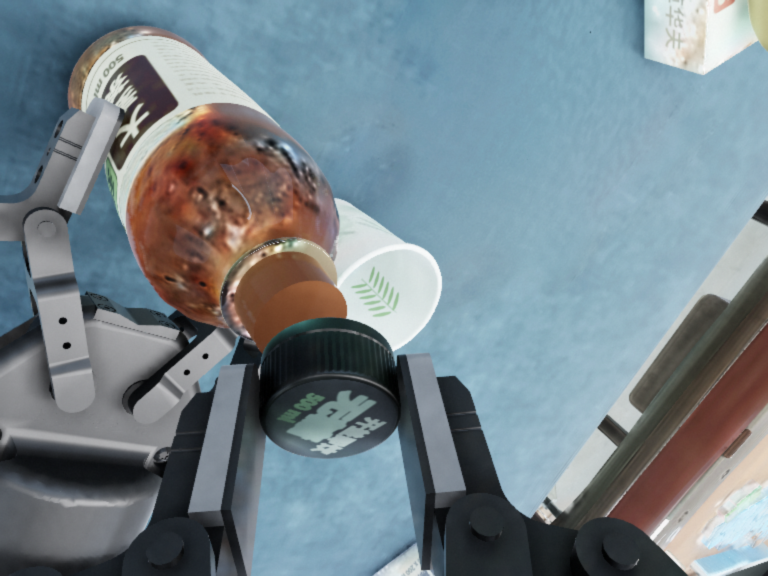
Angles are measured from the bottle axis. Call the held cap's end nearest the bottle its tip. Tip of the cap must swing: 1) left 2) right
1
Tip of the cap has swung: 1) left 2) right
2
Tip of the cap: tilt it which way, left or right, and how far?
23° to the left
